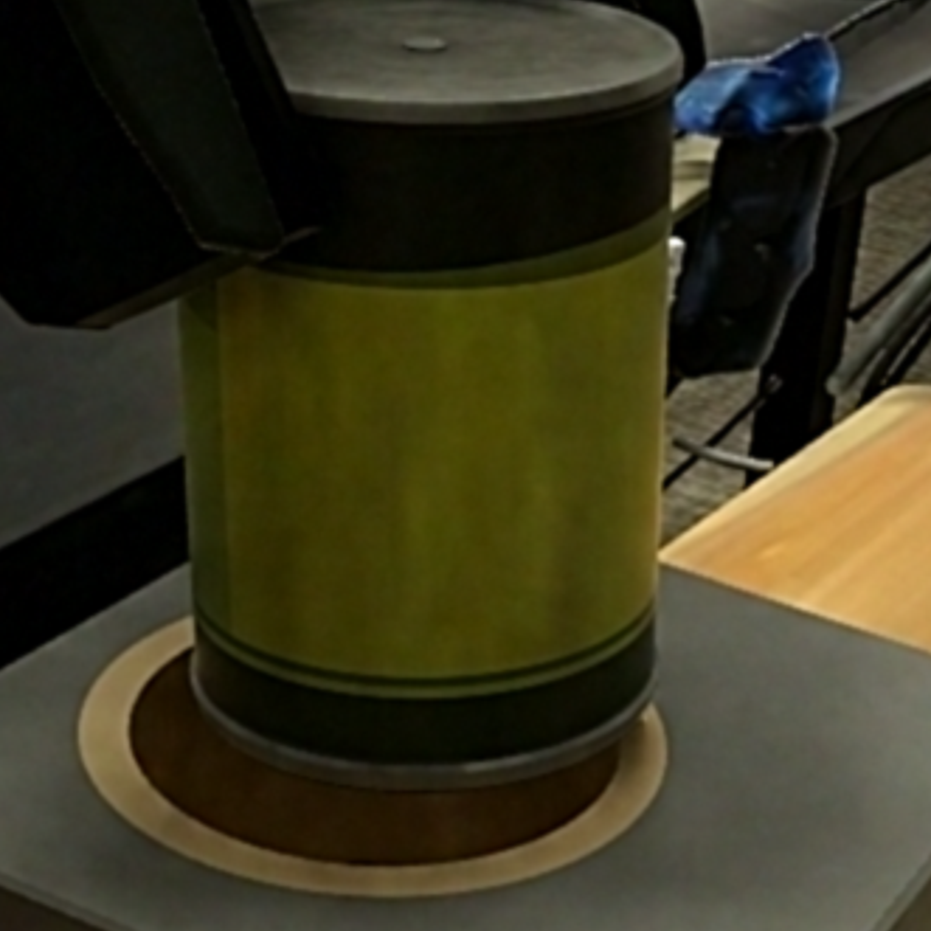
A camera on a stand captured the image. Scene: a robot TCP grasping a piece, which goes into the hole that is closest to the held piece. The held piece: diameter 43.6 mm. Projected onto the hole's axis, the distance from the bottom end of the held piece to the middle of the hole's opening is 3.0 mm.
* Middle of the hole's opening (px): (379, 726)
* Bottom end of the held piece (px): (428, 675)
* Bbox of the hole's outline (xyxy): [129, 609, 621, 866]
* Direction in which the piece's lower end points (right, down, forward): [-0.06, 0.91, 0.41]
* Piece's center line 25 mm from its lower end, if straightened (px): (446, 436)
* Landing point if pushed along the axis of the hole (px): (426, 703)
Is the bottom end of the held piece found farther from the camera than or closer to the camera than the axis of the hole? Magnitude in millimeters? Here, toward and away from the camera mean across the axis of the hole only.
4.8 mm farther
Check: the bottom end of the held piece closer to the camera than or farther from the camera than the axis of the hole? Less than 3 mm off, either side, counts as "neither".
Farther
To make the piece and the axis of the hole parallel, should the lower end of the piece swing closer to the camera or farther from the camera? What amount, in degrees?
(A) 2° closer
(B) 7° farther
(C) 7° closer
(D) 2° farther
D
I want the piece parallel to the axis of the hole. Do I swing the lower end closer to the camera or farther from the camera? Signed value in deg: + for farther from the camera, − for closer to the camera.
2
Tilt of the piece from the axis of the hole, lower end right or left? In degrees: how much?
4° right
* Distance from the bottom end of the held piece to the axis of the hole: 6.3 mm
